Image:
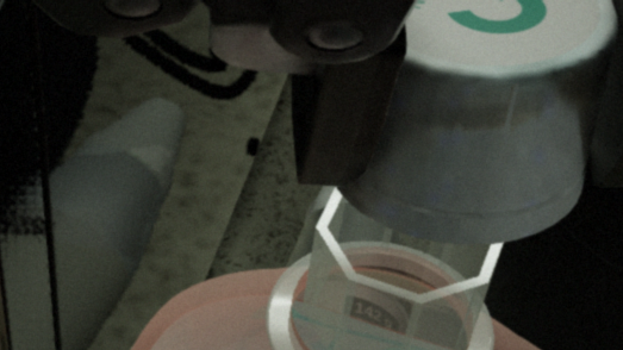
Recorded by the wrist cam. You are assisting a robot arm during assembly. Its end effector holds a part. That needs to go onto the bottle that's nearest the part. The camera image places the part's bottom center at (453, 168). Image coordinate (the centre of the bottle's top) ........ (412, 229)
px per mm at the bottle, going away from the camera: 5.5
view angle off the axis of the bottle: 43°
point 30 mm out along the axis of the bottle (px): (457, 55)
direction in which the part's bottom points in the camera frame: [0.03, 0.72, 0.70]
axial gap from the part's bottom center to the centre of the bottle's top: 12.7 mm
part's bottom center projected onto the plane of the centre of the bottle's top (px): (434, 236)
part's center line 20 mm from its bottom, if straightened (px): (488, 44)
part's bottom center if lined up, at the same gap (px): (429, 161)
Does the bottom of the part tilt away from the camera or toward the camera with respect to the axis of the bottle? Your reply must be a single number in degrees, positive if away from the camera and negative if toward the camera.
-8
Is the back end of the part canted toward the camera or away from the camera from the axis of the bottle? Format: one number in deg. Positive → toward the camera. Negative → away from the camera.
-8
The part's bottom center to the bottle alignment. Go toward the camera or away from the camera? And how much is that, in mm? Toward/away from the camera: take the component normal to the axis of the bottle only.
away, 0.3 mm
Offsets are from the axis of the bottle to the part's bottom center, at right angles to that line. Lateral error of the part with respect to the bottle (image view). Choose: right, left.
Right
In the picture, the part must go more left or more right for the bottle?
More left
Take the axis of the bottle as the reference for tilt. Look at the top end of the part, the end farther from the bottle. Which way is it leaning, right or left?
Left
